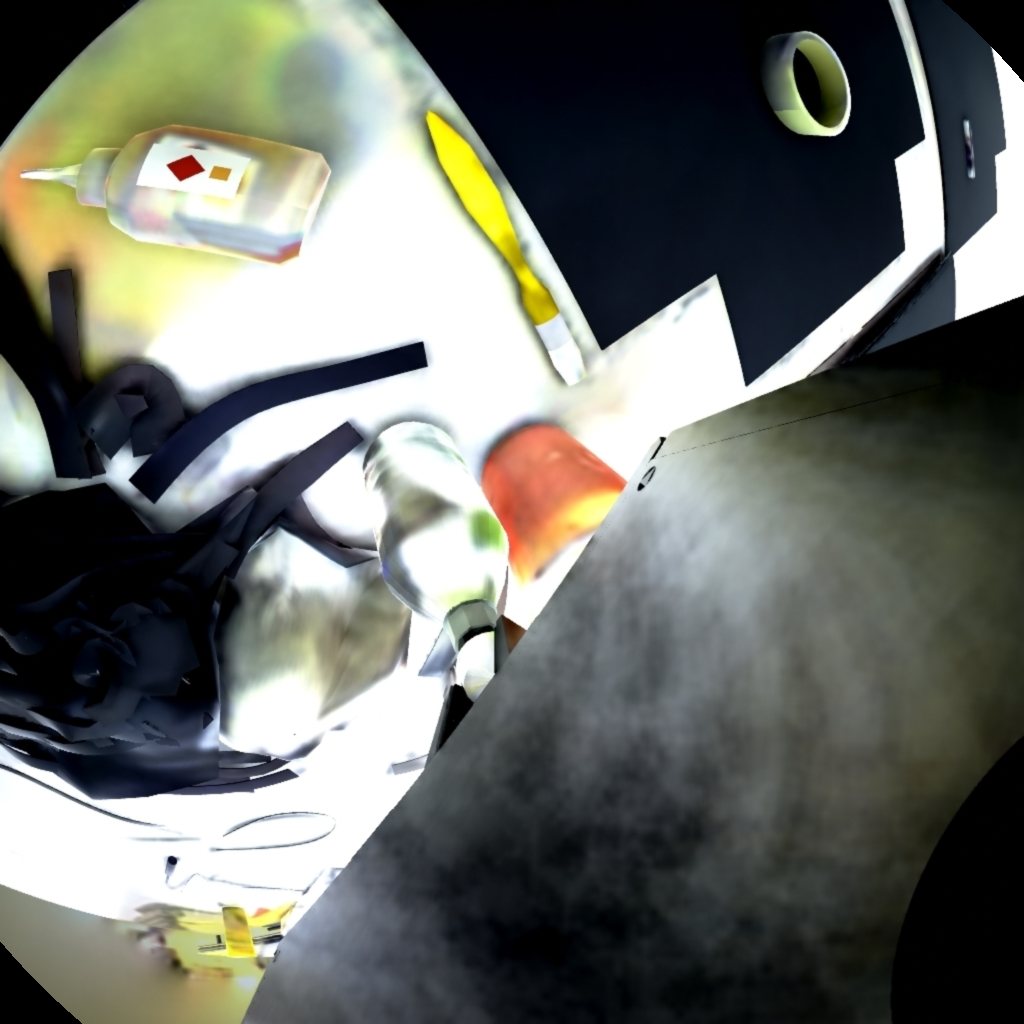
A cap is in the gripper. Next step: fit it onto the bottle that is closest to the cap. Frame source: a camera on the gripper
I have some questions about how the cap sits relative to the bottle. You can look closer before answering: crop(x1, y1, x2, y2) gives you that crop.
crop(420, 600, 550, 730)
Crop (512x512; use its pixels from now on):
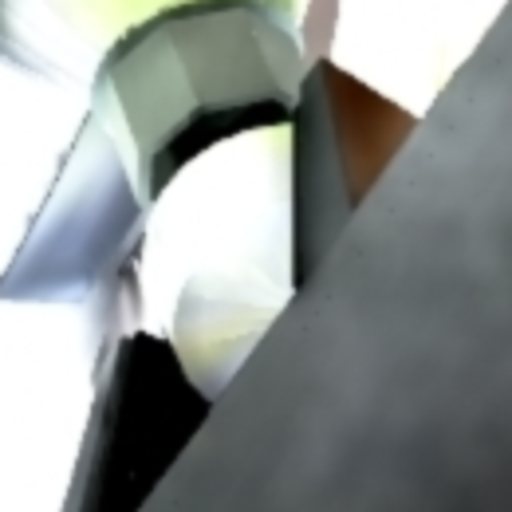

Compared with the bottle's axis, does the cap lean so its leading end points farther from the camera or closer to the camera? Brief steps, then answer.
If it were straight, the cap would be seen about 57° from end-on
It's seen about 34° from end-on
Its rear end leans 57 - 34 = 23° closer to the camera, so its leading end points farther from the camera
Final answer: Farther

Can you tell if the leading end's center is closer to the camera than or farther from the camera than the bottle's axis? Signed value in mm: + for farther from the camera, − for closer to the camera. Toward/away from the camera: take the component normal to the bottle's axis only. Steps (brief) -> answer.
Leading end at x=270, y=232, bottle at x=234, y=161
Gap along the axis ≈ 10.8 mm
Pushed straight on, it lands at x=238, y=158
Its miss has a component of 1.2 px closer to the camera
Scale that way ≈ 5.28 px/mm
Offset = 1.2 / 5.28 = 0.2 mm
Final answer: -0.2

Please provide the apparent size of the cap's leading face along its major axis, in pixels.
259

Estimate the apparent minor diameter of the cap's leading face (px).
213

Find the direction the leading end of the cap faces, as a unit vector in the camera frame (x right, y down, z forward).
[-0.29, -0.22, 0.93]

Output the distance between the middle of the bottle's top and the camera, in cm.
20.3 cm

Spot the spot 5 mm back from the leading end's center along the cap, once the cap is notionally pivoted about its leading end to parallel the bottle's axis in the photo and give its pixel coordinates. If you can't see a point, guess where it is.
x=286, y=268
